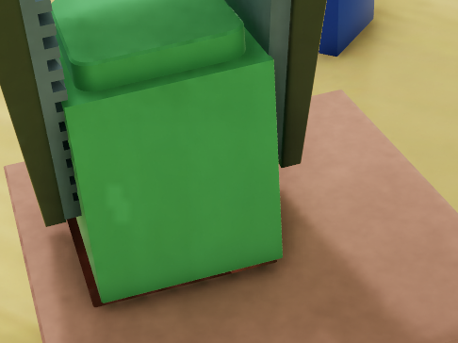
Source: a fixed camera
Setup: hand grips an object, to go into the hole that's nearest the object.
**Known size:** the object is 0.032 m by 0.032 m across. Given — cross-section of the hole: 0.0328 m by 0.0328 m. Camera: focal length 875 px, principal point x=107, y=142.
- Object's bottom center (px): x=169, y=226
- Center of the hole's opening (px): x=161, y=227
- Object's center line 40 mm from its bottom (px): x=143, y=31
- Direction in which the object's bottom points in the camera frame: [0.14, 0.83, 0.54]
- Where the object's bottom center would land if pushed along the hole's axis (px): x=169, y=229
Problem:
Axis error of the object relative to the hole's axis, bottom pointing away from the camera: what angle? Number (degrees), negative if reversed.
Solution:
-1
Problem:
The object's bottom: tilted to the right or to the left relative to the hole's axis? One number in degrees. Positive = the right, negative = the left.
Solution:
1
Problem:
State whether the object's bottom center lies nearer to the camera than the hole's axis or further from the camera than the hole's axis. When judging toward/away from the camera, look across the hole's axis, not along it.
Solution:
Nearer
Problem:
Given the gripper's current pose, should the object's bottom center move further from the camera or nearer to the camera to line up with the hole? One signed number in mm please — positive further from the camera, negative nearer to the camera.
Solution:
1
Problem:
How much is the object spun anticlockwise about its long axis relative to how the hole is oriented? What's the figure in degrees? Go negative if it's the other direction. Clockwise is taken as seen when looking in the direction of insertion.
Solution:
-1
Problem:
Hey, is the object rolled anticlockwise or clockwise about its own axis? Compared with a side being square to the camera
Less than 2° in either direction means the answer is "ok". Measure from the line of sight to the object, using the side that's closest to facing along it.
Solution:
Anticlockwise
